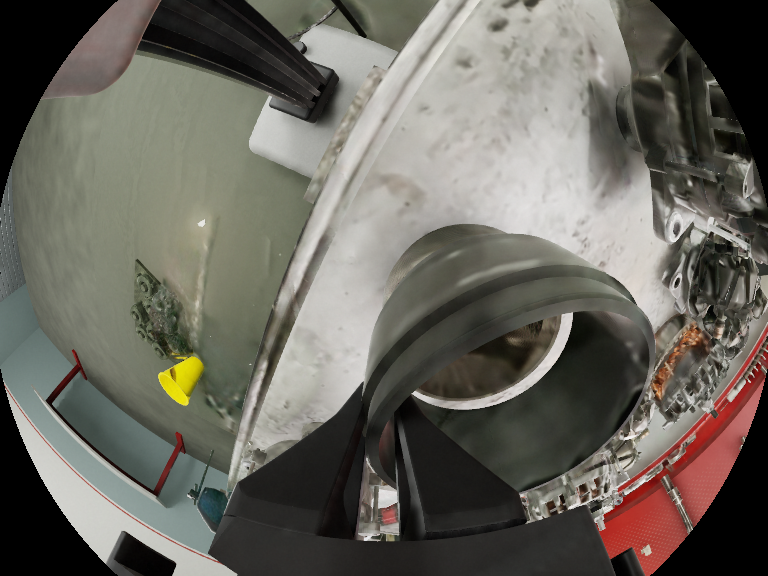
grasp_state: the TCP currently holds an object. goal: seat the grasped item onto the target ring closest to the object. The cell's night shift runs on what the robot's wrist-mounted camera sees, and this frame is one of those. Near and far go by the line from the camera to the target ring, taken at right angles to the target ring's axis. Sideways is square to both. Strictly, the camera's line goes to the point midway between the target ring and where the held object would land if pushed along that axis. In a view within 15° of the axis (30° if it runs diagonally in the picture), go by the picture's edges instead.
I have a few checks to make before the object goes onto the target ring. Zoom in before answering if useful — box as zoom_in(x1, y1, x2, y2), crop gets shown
zoom_in(270, 70, 730, 530)
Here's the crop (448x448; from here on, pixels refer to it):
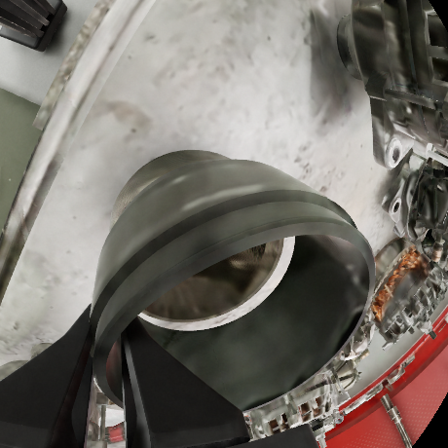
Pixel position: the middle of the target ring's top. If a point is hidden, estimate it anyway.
(205, 265)
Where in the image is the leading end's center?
(211, 265)
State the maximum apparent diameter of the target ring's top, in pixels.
179 px
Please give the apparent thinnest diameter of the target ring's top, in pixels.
137 px
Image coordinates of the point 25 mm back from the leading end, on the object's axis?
(225, 295)
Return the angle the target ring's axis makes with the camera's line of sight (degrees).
43°
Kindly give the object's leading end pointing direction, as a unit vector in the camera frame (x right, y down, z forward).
[0.04, -0.40, 0.91]
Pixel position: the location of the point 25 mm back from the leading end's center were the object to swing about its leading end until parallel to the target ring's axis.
(225, 297)
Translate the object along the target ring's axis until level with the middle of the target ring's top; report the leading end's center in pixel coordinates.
(205, 250)
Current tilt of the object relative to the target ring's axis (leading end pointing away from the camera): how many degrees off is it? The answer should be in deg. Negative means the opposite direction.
4
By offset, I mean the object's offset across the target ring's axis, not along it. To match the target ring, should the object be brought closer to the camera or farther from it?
Farther
